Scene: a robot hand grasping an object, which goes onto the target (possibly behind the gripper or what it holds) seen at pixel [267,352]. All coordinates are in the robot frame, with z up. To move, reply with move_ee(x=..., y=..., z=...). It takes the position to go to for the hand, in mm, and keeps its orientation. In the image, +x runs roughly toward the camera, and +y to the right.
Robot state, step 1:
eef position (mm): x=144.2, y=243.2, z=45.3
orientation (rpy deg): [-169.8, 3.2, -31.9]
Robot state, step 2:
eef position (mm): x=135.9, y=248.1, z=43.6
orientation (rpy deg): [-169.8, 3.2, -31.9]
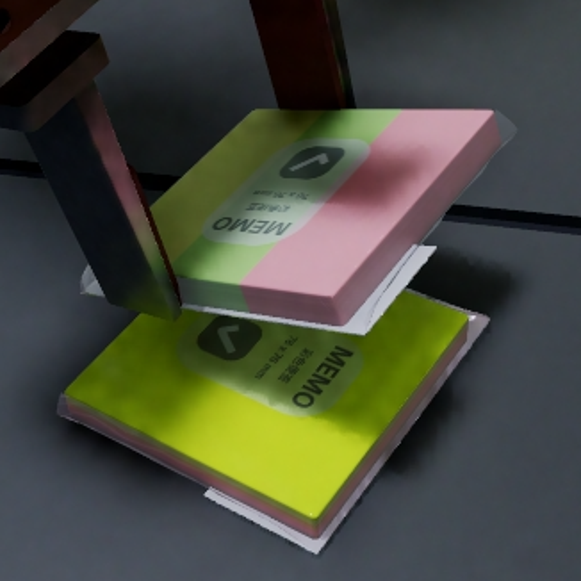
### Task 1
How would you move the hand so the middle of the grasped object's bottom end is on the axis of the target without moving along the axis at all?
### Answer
move_ee(x=156.2, y=239.1, z=43.6)
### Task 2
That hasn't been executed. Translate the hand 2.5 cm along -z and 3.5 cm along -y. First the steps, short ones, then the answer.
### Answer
Now at x=135.9, y=248.1, z=43.6
Move by x=0.0, y=-35.0, z=-25.0
x: 135.9 + 0.0 = 135.9
y: 248.1 - 35.0 = 213.1
z: 43.6 - 25.0 = 18.6
Answer: move_ee(x=135.9, y=213.1, z=18.6)
